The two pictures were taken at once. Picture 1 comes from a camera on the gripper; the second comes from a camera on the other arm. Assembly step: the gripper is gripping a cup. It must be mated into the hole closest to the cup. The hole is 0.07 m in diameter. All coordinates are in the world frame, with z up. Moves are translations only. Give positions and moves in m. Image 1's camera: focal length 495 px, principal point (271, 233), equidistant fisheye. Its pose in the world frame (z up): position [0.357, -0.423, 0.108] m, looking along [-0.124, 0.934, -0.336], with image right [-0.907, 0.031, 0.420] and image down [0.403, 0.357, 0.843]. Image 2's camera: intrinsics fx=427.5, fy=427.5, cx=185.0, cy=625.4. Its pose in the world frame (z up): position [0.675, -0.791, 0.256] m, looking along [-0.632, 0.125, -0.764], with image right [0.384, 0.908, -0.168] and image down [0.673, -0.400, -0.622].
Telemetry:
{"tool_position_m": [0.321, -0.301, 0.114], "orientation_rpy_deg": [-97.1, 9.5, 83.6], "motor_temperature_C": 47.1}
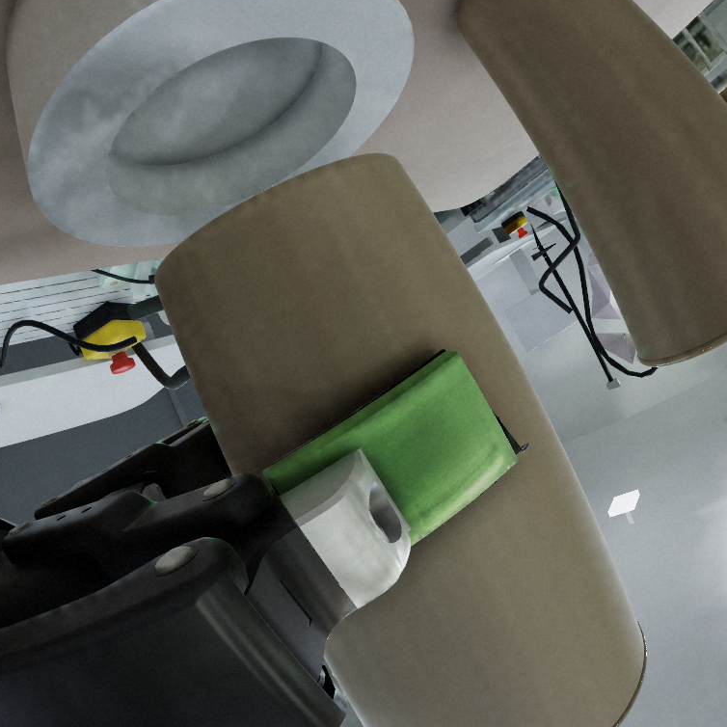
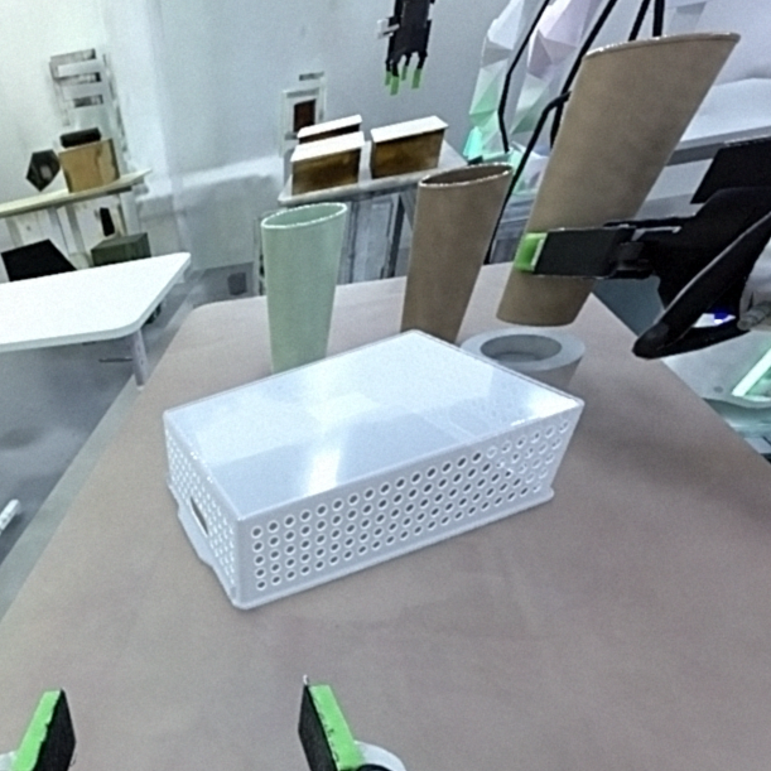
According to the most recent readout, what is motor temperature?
47.1 C

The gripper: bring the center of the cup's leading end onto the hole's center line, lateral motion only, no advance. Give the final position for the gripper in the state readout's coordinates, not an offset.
[0.321, -0.304, 0.114]
